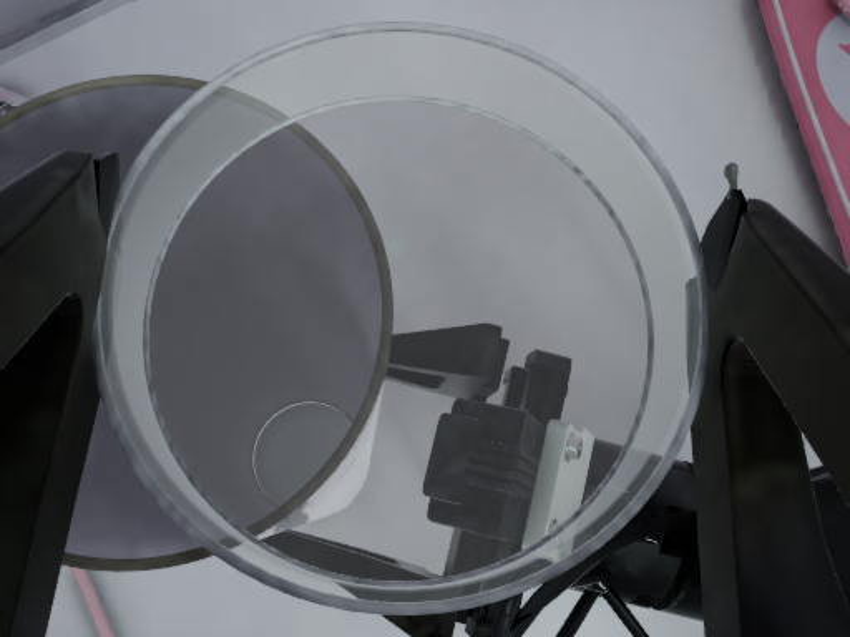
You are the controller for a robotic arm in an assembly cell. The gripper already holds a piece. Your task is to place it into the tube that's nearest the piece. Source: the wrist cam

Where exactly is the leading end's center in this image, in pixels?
(402, 323)
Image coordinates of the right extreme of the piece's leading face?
(652, 325)
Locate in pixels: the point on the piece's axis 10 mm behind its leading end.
(404, 297)
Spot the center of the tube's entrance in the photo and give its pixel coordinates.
(138, 308)
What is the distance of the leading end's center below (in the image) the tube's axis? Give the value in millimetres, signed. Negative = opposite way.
3.1
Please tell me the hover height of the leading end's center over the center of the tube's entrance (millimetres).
8.1 mm
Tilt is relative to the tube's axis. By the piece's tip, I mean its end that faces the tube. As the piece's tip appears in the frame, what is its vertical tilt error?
Tip tilted down
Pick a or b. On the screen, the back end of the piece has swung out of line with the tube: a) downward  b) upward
b
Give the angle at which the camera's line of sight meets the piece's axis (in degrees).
16°
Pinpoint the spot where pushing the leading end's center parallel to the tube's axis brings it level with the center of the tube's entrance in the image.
(399, 335)
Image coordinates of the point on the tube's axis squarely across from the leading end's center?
(121, 293)
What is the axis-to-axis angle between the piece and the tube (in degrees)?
5°
